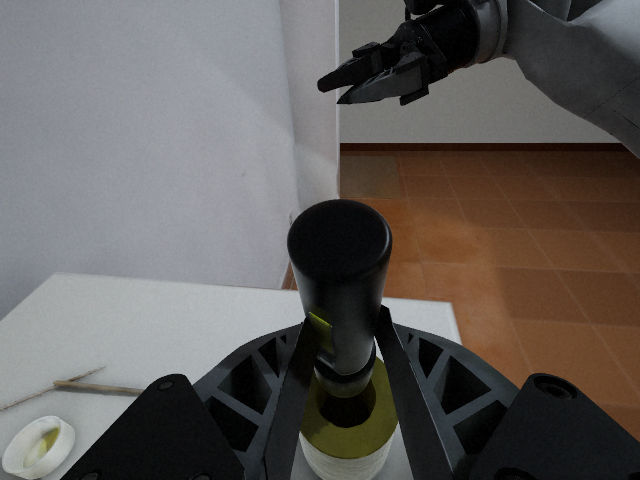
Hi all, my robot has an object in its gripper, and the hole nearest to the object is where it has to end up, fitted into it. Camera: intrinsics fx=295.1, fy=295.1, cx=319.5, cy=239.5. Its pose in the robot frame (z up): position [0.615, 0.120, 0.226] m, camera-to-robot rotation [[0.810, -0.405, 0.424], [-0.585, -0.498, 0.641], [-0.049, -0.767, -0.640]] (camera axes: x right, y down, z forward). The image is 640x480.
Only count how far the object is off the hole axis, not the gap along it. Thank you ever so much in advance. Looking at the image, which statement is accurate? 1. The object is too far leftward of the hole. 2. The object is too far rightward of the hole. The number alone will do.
1

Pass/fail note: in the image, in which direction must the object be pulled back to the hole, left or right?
Right

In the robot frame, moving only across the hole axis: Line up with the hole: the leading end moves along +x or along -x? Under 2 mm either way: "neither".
-x

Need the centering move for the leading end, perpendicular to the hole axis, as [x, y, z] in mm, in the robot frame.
[-6.4, -9.2, 0.0]

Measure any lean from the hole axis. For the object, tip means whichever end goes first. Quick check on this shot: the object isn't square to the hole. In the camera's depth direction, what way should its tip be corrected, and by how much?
Toward the camera, 12.2°

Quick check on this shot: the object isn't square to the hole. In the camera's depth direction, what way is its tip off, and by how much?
Away from the camera, 12.2°

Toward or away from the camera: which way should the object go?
Toward the camera

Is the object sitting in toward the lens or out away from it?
out

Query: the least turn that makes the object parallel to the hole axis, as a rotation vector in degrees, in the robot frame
[-9, 8, 0]

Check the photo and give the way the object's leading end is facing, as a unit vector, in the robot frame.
[0.14, 0.16, -0.98]

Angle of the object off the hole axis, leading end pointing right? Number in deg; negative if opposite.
+0.5

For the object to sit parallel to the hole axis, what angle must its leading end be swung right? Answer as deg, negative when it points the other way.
-0.5
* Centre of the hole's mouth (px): [345, 393]
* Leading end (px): [343, 368]
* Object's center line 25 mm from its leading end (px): [343, 354]
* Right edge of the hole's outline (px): [376, 395]
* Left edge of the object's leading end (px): [316, 367]
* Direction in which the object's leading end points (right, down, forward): [0.07, 0.61, 0.79]
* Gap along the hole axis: 5.9 mm
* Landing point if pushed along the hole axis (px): [343, 373]
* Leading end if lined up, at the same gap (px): [345, 388]
